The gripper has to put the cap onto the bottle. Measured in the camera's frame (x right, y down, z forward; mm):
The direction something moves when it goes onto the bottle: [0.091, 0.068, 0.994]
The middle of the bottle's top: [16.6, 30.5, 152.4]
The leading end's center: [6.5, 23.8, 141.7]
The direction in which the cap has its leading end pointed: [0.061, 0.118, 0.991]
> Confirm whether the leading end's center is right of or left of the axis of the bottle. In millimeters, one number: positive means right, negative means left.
-9.0

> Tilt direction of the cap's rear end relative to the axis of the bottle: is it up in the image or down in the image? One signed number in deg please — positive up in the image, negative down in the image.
3

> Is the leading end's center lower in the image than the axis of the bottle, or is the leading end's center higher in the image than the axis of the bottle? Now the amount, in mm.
higher, 6.0 mm

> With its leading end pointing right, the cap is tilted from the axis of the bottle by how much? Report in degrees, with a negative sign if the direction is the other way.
-2
